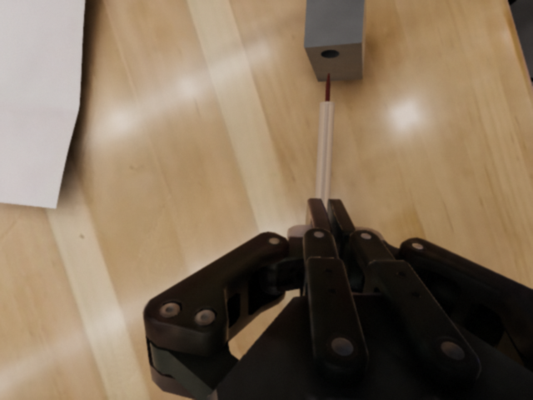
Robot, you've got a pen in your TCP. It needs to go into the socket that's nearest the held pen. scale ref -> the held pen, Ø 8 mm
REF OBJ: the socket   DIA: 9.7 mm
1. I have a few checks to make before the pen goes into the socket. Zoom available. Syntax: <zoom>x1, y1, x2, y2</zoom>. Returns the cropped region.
<zoom>280, 40, 380, 140</zoom>
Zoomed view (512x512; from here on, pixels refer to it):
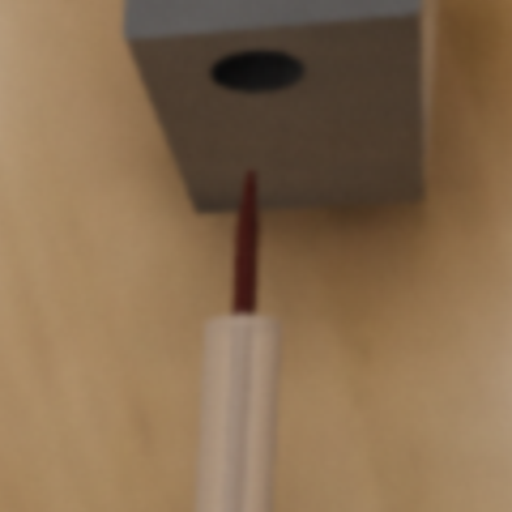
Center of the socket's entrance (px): (257, 72)
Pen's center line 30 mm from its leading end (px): (236, 458)
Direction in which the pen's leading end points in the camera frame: [0.05, -1.00, -0.02]
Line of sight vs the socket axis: 66°
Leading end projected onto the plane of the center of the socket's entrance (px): (256, 78)

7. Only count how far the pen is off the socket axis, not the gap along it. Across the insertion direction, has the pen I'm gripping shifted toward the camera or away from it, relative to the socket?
It has shifted away from the camera.
